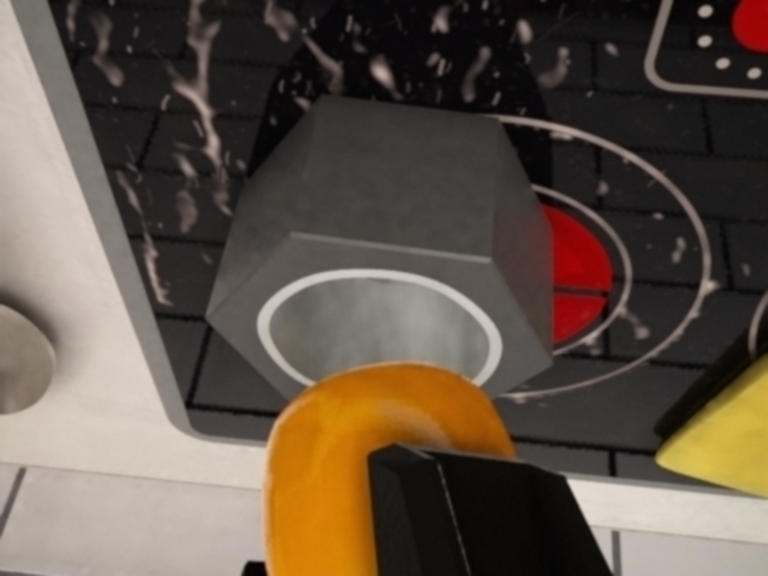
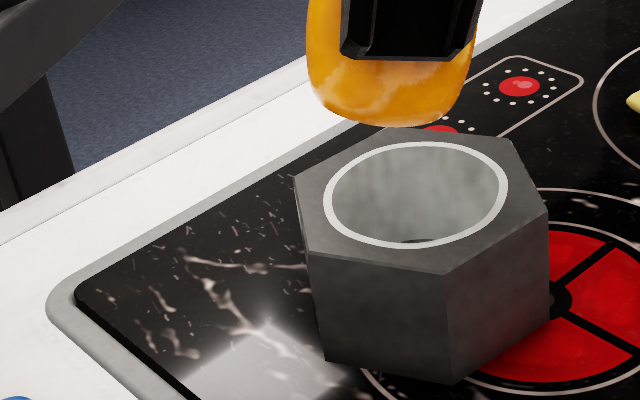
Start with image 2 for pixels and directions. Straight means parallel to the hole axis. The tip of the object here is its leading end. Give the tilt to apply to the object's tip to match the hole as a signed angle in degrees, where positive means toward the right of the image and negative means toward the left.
+14°

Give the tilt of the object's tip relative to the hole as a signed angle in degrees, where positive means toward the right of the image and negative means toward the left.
-14°

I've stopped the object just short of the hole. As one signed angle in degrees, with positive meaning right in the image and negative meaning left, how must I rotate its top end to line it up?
-14°

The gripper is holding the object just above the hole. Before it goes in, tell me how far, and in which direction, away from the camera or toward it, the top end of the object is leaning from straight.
7 degrees, away from the camera

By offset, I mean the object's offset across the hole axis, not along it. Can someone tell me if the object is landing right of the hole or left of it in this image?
It's landing left of it.

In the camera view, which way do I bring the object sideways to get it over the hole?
To the right

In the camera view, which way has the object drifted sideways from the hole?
To the left

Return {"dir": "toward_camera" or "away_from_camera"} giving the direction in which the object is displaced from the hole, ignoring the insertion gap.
{"dir": "away_from_camera"}

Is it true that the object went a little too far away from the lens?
Yes

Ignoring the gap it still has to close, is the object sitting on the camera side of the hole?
No
